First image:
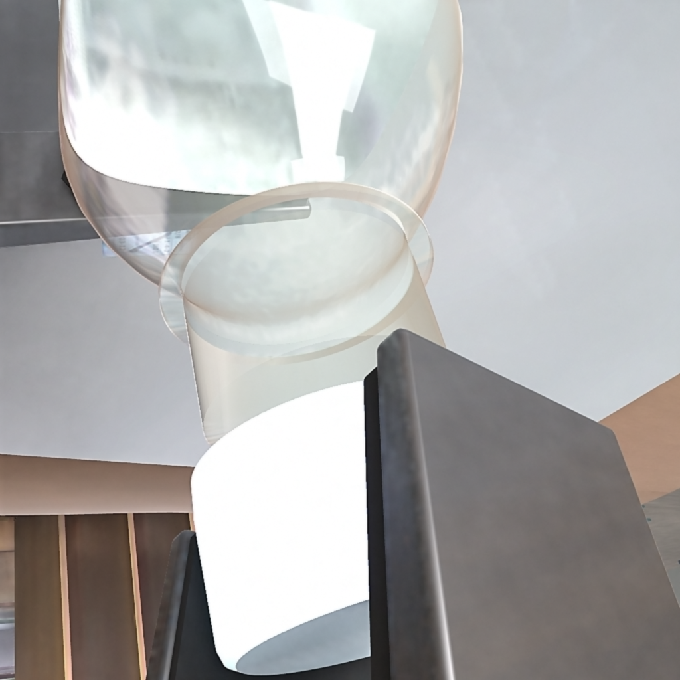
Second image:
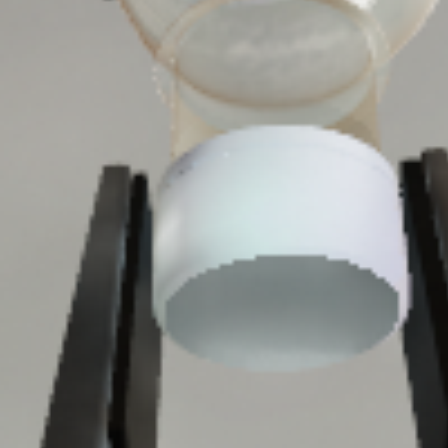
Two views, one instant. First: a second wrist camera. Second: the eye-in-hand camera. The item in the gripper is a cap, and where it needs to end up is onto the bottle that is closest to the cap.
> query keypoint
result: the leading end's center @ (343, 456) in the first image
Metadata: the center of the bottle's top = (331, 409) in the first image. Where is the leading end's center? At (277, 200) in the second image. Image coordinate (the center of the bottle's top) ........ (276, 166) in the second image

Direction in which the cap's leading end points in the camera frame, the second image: [-0.03, -0.81, 0.58]
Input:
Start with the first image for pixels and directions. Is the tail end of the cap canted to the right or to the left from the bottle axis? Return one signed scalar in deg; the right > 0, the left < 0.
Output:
1
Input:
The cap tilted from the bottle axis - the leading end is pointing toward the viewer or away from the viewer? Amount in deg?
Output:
0°
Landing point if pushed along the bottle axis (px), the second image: (276, 165)
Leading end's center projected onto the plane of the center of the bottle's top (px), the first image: (331, 409)
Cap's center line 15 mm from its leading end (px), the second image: (281, 284)
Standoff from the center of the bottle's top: 6.7 mm
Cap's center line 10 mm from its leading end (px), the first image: (365, 534)
